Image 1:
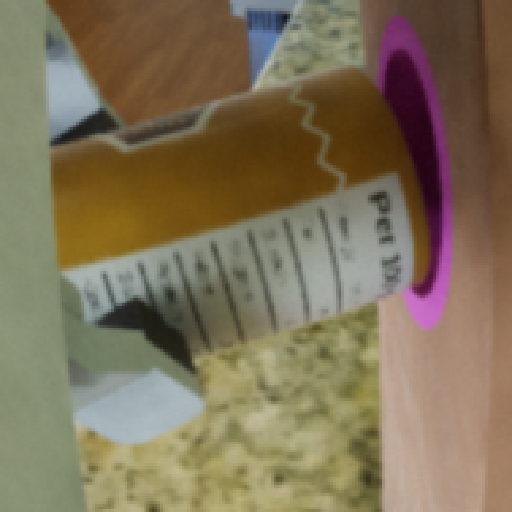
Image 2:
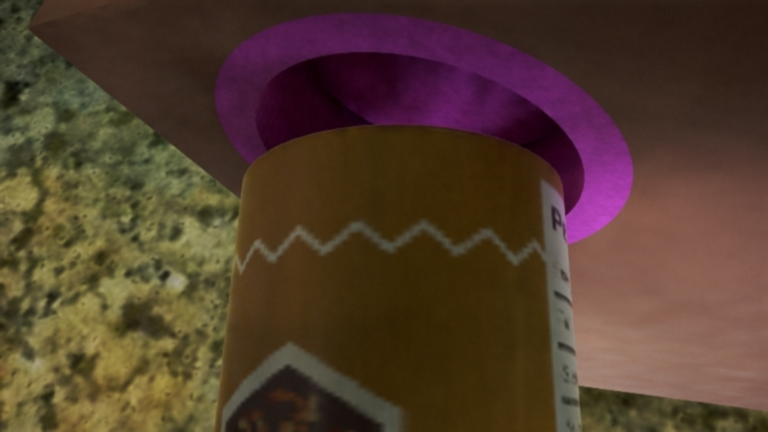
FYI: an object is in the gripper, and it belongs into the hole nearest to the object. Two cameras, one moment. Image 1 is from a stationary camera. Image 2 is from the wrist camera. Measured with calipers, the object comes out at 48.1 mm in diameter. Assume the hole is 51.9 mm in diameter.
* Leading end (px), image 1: (379, 175)
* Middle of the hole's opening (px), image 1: (407, 172)
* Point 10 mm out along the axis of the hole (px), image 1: (359, 178)
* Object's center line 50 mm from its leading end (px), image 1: (142, 248)
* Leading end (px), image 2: (401, 197)
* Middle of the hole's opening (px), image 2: (413, 166)
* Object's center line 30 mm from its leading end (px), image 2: (397, 398)
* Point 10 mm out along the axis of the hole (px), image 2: (398, 221)
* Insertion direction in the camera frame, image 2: [0.25, -0.88, 0.42]
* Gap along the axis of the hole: 6 mm
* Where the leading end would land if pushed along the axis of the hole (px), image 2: (409, 166)
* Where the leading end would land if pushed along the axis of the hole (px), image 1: (406, 171)

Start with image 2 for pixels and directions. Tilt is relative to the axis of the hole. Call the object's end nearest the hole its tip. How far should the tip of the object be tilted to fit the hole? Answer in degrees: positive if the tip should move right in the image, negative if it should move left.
+13°

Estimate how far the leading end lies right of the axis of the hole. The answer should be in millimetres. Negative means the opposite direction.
-1

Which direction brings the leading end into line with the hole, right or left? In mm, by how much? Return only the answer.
Right, 1 mm

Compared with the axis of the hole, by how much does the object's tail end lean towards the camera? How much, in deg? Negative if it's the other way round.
-4

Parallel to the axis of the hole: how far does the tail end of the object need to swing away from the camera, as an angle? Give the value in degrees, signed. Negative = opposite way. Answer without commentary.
-4
